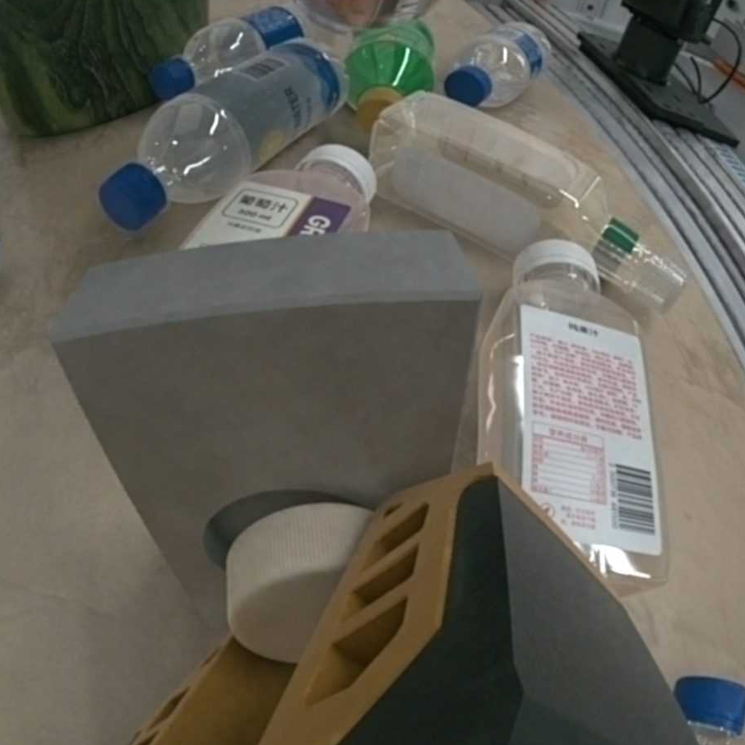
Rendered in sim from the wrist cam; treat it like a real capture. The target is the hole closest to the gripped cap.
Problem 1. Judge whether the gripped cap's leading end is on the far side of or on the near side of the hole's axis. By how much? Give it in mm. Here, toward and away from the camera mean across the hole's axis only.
0.4 mm to the far side

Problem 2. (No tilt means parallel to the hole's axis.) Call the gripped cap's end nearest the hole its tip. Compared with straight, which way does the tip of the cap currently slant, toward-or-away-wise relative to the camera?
Away from the camera

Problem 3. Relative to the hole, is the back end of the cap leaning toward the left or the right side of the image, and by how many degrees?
Toward the right side, 3 degrees

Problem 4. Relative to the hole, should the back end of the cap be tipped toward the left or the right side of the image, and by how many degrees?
Toward the left side, 3 degrees
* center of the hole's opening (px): (293, 545)
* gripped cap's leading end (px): (317, 564)
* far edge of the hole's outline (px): (295, 587)
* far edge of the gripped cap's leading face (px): (318, 611)
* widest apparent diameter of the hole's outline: 180 px
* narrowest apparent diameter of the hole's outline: 98 px
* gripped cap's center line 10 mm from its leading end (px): (322, 607)
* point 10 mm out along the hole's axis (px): (293, 589)
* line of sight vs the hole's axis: 57 degrees
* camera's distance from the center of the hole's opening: 10.5 cm
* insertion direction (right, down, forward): [-0.09, -0.80, 0.60]
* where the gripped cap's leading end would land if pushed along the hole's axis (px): (316, 546)
